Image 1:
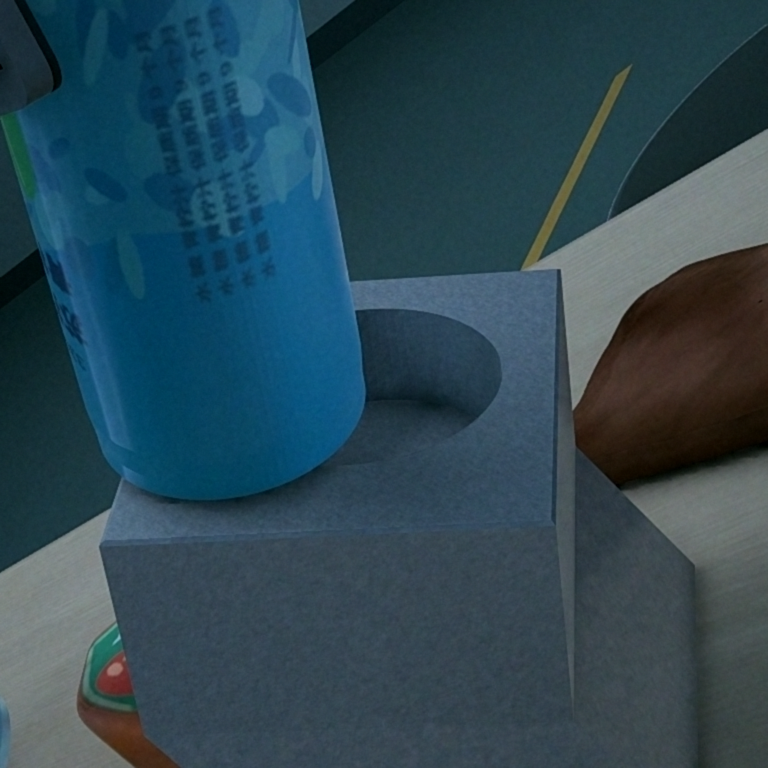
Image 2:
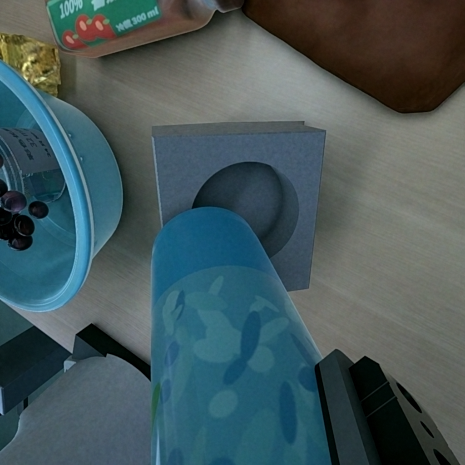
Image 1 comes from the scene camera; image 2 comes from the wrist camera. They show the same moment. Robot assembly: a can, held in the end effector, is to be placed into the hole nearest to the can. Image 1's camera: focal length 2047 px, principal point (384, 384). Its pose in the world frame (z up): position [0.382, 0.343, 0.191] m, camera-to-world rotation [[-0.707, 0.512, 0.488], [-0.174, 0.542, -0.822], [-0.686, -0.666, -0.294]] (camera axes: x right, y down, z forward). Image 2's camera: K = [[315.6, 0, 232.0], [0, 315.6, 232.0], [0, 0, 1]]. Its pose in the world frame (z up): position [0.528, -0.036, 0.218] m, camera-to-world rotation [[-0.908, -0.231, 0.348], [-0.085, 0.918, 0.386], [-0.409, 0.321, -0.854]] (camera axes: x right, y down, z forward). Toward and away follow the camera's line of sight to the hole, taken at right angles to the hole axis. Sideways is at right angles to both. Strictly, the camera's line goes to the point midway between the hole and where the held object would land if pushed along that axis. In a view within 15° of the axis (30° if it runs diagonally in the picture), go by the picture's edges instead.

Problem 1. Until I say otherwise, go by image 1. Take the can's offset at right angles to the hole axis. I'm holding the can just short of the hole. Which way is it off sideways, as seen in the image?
Left.
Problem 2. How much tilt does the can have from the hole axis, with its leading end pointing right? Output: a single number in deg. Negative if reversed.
2
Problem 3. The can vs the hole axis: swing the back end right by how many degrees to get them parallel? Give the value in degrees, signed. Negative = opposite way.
2
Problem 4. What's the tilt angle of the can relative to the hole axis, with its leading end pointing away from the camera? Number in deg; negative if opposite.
7
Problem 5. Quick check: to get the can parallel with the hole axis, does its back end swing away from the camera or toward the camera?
Away
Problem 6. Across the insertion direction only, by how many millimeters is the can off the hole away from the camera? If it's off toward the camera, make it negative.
-9.8 mm
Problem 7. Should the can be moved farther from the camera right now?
Yes
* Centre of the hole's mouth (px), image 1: (358, 382)
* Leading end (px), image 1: (231, 408)
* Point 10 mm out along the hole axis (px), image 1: (351, 338)
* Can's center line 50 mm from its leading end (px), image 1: (179, 188)
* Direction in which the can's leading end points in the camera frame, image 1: [0.13, 0.77, 0.63]
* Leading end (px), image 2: (205, 253)
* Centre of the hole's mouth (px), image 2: (246, 217)
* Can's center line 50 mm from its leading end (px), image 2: (225, 331)
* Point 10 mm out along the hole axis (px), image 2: (252, 225)
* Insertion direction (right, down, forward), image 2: [-0.22, -0.40, 0.89]
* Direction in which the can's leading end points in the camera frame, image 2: [-0.22, -0.51, 0.84]
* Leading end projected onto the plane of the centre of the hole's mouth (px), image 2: (204, 248)
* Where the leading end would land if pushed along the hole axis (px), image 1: (235, 430)
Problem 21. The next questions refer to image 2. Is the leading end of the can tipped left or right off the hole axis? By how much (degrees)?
Right, 3°
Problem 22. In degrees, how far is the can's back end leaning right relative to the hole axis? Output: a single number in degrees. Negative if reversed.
-3
